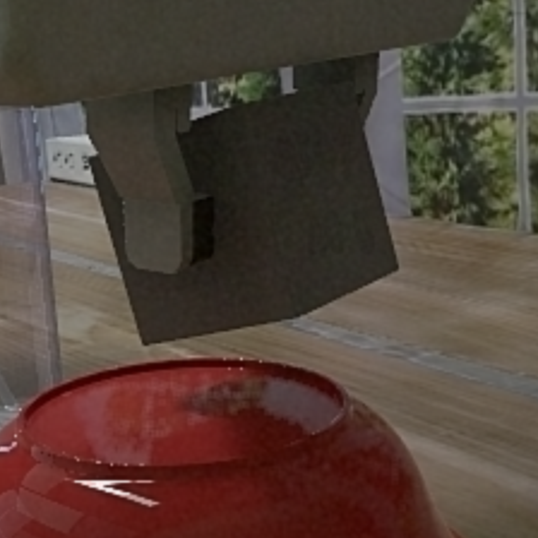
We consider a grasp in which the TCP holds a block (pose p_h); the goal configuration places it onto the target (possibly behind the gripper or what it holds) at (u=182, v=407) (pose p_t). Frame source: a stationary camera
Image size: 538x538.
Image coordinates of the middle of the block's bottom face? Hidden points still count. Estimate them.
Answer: (271, 308)
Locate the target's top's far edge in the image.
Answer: (185, 370)
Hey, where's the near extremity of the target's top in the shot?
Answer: (179, 453)
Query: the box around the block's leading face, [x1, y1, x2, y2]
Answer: [141, 269, 401, 347]
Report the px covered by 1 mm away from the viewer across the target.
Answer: 1.2
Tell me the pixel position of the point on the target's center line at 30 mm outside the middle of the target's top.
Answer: (175, 300)
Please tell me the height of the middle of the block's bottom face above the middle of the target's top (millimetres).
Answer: 23.0 mm
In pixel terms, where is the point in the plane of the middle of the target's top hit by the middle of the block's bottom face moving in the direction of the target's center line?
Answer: (275, 387)
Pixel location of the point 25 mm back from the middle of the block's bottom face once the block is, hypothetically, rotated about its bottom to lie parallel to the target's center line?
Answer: (268, 218)
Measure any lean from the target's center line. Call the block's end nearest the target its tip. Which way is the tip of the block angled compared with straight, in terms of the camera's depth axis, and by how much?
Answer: Toward the camera, 8°
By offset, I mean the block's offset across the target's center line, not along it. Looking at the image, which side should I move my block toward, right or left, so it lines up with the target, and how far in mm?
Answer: Left, 25.9 mm
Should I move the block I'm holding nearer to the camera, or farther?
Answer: I should move it nearer.
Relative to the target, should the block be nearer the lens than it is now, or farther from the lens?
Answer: Nearer
